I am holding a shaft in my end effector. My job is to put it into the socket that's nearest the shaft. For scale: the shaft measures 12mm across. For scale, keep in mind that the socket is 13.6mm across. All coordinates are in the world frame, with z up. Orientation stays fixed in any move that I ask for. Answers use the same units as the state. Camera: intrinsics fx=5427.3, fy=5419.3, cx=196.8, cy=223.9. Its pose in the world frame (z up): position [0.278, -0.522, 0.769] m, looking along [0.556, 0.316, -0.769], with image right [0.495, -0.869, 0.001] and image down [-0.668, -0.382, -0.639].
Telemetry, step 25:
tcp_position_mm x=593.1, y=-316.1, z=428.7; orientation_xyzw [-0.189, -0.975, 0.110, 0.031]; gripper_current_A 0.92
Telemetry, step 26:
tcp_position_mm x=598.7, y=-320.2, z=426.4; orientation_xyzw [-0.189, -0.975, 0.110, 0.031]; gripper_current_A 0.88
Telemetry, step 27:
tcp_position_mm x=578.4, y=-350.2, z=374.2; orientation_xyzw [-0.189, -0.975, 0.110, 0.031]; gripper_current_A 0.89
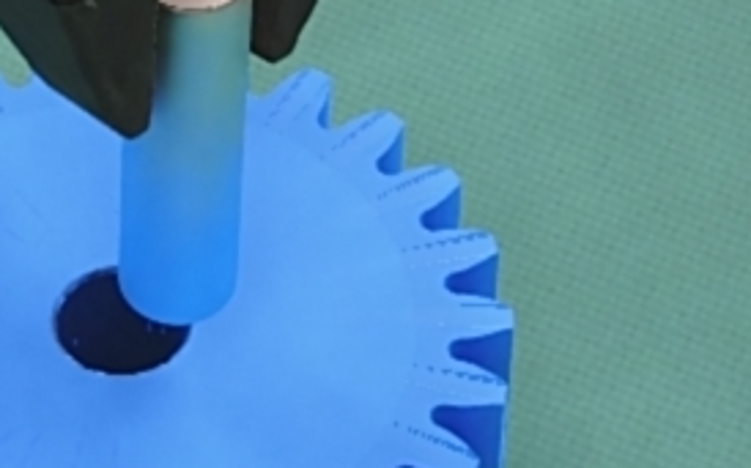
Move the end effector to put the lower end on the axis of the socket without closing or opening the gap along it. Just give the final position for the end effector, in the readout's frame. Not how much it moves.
x=578.5, y=-343.5, z=374.2

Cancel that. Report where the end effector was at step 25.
x=593.1, y=-316.1, z=428.7
